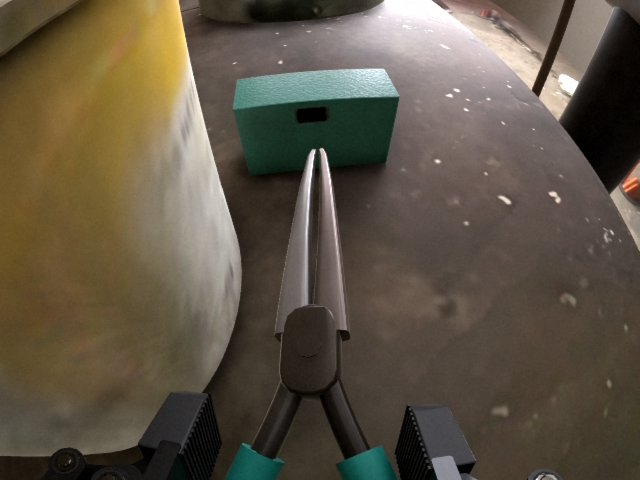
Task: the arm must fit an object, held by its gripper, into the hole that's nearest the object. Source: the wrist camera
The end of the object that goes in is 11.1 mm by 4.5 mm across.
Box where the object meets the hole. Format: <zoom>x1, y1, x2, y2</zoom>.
<zoom>210, 60, 380, 230</zoom>
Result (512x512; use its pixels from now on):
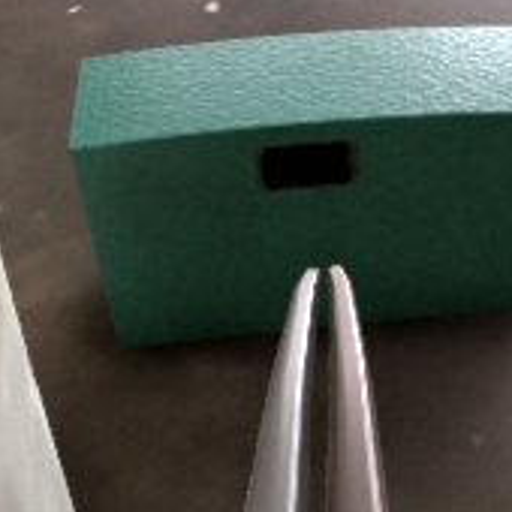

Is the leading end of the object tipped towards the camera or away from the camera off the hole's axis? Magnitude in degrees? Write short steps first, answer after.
Leading end at (324, 274)
30 mm back along its center line: (320, 416)
If it were straight, that would be at (353, 442)
The difference has a component of 27.0 px towards the camera
At about 5.02 px/mm, that's 27.0 / 5.02 = 5.4 mm
Its tail end leans asin(5.4 / 30) = 10° that way, so its leading end points away from the camera
Answer: away, 10°

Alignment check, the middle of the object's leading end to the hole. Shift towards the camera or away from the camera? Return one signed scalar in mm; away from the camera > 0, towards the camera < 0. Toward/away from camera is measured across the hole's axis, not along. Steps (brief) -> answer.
Leading end at (324, 274), hole at (307, 165)
Gap along the axis ≈ 29.5 mm
Pushed straight in, it lands at (302, 153)
Its miss has a component of 13.5 px towards the camera
Scale that way ≈ 4.79 px/mm
Offset = 13.5 / 4.79 = 2.8 mm
Answer: 2.8

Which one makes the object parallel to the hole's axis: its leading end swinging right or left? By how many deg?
left, 6°

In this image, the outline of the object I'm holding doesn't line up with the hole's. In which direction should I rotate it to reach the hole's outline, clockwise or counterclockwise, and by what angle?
Clockwise, 8°.

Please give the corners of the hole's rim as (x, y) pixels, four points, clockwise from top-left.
(259, 149), (354, 141), (353, 182), (262, 190)

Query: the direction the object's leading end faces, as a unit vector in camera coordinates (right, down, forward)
[0.01, -0.77, 0.64]
